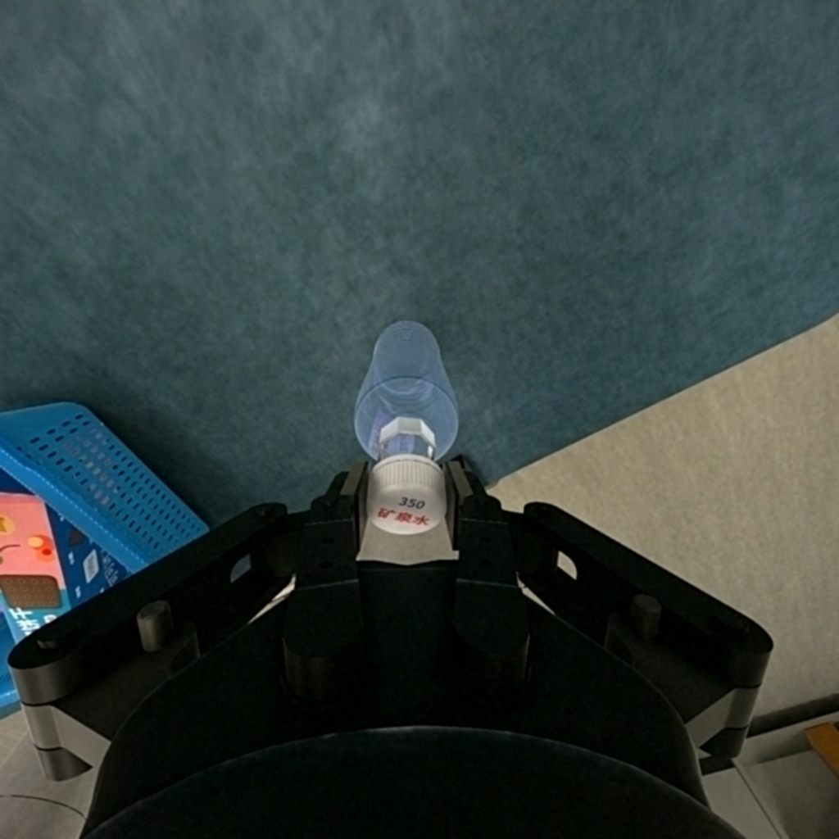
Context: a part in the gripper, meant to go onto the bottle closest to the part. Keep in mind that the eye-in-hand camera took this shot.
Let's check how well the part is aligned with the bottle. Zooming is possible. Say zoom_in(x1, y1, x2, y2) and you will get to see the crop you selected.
zoom_in(340, 410, 490, 560)
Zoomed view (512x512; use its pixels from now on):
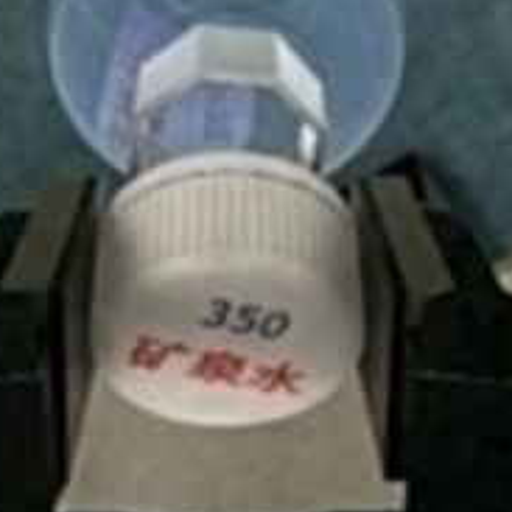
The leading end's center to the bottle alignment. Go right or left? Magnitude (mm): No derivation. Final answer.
0.1 mm left
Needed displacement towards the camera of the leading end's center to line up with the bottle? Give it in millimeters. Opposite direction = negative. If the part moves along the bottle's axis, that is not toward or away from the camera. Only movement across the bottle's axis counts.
+6.6
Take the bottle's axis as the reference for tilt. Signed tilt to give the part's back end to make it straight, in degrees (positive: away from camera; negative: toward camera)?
-12°
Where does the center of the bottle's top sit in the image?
[227, 157]
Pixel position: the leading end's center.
[227, 242]
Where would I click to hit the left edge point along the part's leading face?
[98, 243]
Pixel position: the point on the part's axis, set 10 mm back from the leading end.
[227, 304]
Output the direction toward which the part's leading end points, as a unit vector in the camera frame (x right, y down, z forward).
[-0.03, -0.62, 0.78]
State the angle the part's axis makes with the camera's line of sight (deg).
49
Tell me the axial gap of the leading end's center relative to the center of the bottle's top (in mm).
10.0
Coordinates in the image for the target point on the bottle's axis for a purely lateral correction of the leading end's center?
[226, 199]
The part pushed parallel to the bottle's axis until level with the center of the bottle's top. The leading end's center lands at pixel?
[227, 197]
